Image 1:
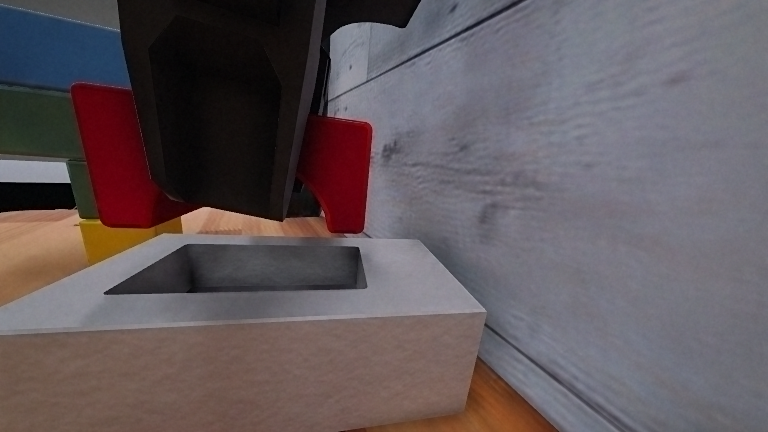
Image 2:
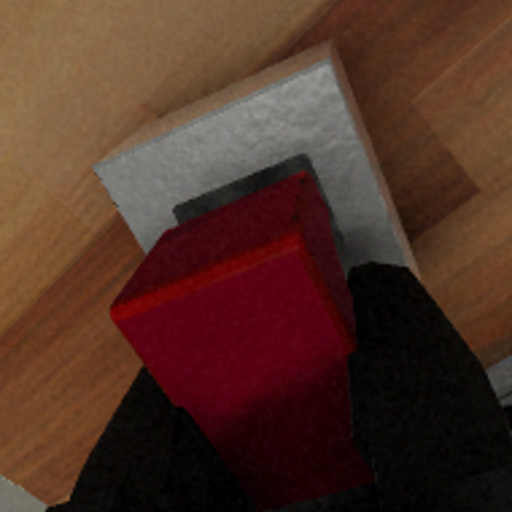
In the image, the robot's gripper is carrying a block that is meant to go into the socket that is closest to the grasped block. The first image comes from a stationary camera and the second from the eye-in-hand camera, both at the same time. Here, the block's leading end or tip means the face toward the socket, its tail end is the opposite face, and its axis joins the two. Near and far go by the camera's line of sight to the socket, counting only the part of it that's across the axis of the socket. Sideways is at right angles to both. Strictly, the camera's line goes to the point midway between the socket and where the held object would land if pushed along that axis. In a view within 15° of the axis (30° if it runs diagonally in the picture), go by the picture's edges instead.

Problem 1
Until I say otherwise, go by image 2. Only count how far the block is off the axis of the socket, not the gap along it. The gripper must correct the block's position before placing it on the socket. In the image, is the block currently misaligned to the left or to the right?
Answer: To the right
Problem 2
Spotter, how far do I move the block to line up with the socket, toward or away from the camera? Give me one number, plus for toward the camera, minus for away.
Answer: -2.6 mm
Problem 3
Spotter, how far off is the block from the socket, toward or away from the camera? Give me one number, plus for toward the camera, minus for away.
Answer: +2.6 mm
